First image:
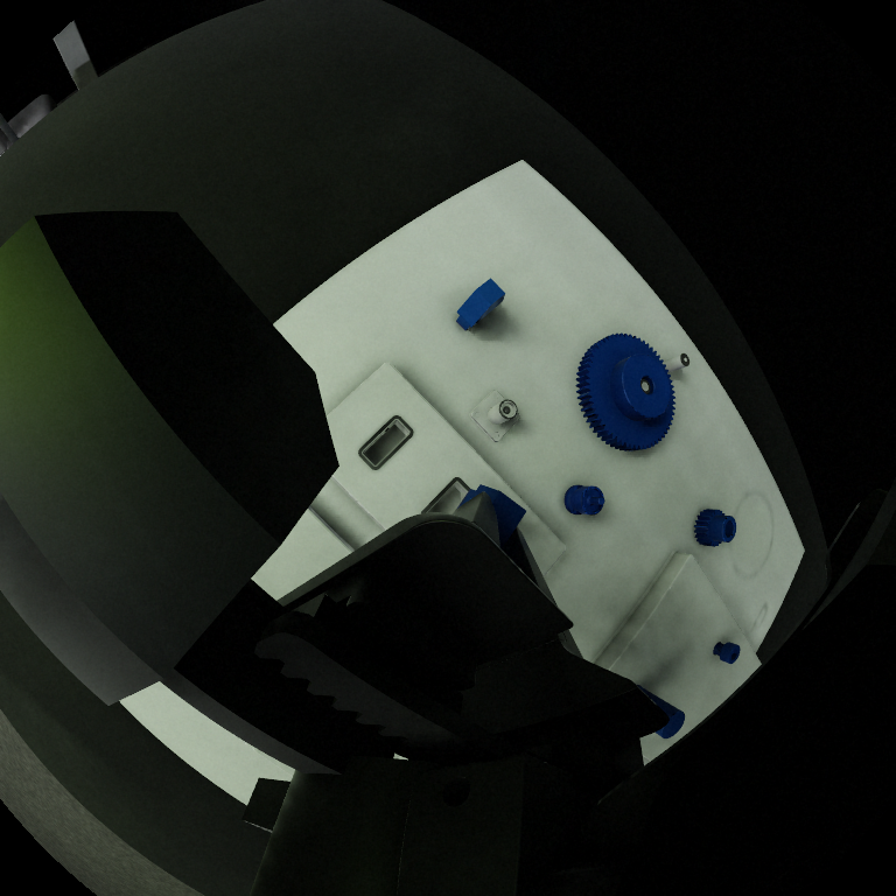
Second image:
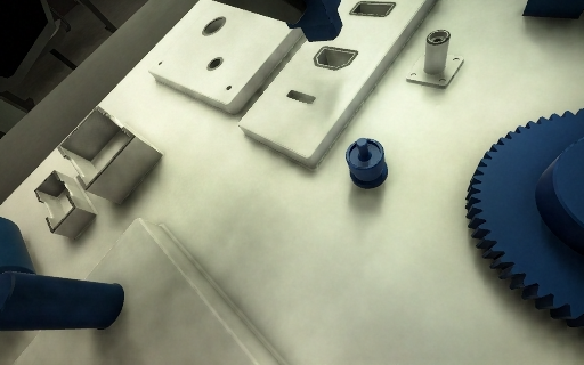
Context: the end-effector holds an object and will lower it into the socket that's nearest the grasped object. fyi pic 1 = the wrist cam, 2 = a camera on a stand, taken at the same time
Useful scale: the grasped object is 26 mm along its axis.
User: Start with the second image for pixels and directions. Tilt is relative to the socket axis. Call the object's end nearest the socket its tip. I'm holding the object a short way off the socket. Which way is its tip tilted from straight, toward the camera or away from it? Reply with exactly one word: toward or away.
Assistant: away
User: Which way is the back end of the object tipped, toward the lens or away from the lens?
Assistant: Toward the lens
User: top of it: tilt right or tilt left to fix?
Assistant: right
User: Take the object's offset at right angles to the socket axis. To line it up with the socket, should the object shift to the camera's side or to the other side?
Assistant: the other side
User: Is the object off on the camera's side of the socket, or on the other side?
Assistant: the camera's side
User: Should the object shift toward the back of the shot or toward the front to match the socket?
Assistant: Toward the back
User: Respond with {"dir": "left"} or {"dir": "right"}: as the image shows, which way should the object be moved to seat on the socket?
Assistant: {"dir": "right"}
